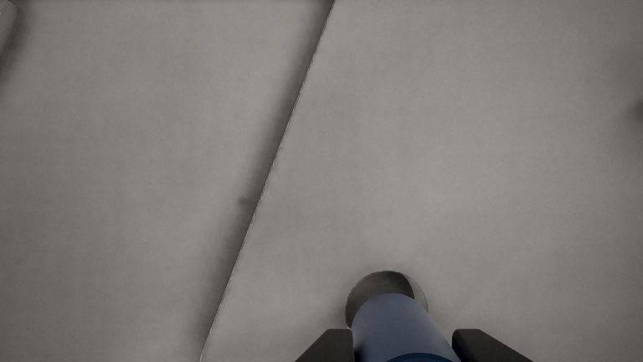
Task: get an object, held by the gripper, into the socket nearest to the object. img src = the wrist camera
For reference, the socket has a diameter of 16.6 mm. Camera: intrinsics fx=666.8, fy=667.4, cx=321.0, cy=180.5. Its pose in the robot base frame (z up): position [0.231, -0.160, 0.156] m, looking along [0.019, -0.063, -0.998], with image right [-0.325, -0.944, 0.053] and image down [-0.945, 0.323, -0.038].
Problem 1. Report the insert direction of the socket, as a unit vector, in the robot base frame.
[0.00, 0.00, -1.00]
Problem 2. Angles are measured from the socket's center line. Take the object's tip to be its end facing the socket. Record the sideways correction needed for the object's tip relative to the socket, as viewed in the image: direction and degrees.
Left, 5°
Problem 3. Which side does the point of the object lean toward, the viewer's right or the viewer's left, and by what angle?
The viewer's right, 5°
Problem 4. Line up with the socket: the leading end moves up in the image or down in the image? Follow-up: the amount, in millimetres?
up, 3.4 mm
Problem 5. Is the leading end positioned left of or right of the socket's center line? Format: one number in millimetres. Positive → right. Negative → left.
0.3
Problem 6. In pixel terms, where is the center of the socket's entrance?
[386, 312]
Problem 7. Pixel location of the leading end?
[392, 334]
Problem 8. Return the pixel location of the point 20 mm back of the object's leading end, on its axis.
[400, 358]
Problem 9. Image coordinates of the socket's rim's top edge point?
[386, 270]
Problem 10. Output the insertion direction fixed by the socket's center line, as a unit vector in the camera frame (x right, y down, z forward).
[-0.05, 0.04, 1.00]
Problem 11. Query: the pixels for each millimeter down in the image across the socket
5.0
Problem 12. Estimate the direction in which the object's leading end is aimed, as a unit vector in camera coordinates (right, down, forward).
[0.04, 0.03, 1.00]
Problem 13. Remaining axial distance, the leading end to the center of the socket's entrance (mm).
Hard to tell from nearly end-on: roughly 0 to 8 mm. A look from the side would settle it.
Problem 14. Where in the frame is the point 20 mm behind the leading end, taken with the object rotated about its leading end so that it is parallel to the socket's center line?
[411, 357]
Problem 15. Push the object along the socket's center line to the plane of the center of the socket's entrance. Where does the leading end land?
[388, 329]
